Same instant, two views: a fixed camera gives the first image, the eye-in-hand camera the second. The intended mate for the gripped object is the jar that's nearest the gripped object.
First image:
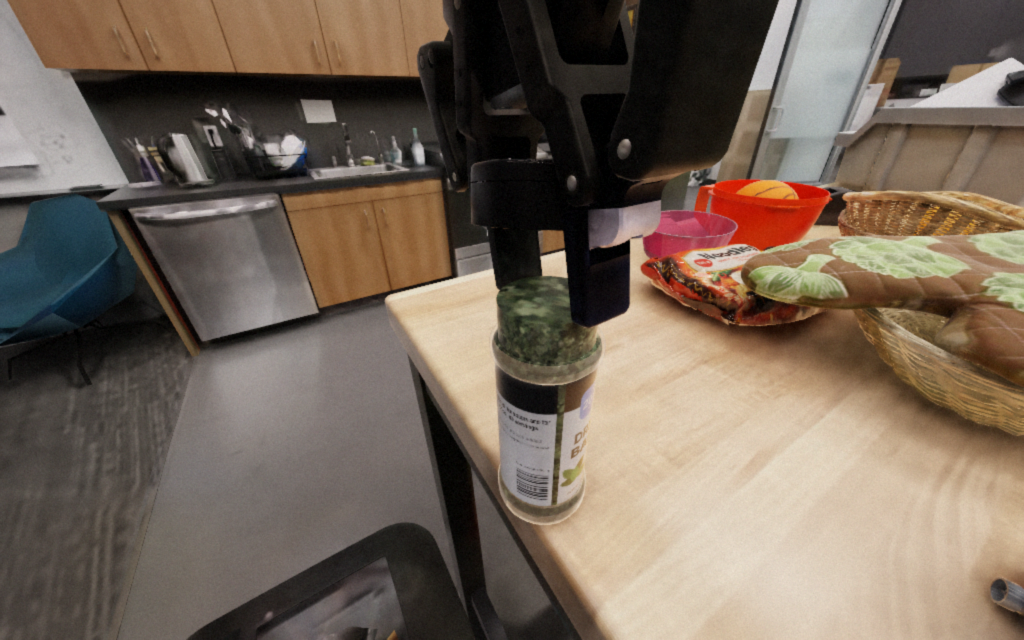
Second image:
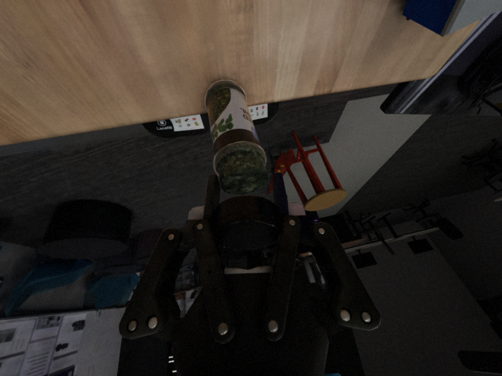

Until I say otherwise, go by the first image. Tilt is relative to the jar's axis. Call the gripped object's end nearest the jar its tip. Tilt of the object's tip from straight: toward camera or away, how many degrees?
Toward, 13°
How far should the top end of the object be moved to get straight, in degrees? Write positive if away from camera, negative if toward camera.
-13°
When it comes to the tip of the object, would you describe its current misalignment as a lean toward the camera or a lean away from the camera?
Toward
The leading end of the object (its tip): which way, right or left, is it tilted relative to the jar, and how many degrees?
Left, 2°
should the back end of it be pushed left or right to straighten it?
left
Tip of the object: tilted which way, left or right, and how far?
2° to the left
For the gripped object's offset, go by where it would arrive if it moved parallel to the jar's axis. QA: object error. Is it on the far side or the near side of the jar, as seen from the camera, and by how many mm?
Far side, 2.4 mm
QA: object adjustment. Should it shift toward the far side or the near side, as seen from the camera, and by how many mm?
Near side, 2.4 mm
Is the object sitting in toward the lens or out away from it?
out
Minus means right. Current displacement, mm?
3.9 mm
